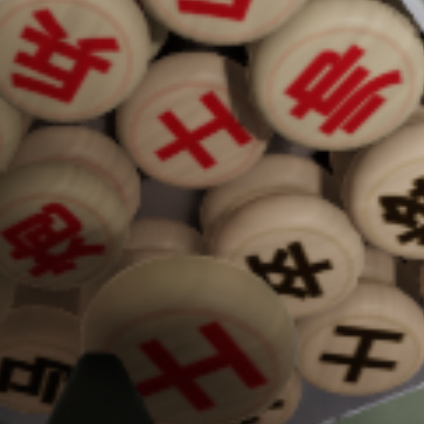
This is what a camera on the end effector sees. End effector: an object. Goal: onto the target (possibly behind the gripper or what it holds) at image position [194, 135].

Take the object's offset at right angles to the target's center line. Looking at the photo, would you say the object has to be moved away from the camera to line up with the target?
Yes
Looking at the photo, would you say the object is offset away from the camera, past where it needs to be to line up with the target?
No
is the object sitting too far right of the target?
no
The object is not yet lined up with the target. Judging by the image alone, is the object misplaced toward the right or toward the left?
Toward the left
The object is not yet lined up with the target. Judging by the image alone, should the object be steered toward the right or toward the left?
Toward the right
